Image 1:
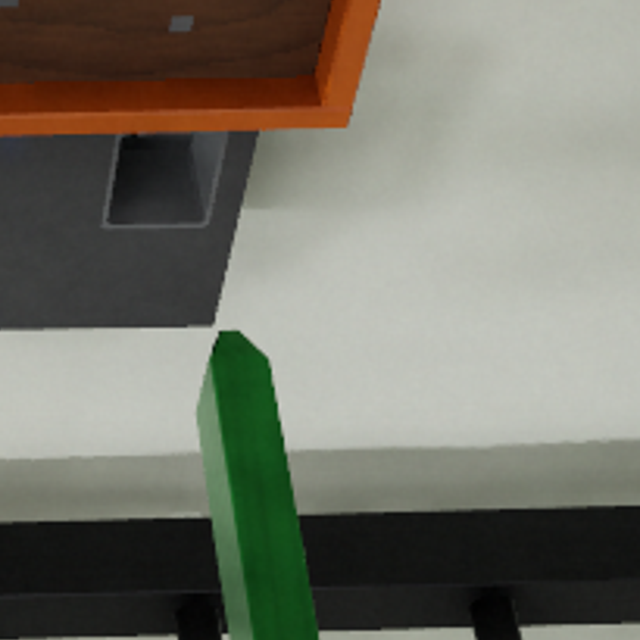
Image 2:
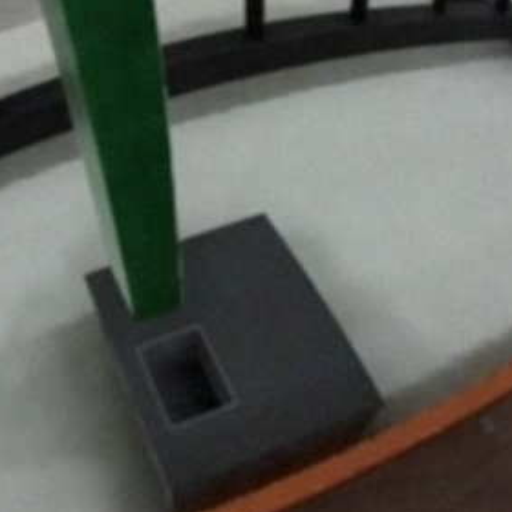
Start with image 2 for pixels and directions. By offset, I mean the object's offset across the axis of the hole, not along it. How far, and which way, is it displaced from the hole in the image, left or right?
4.0 mm left
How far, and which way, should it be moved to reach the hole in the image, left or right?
4.0 mm right
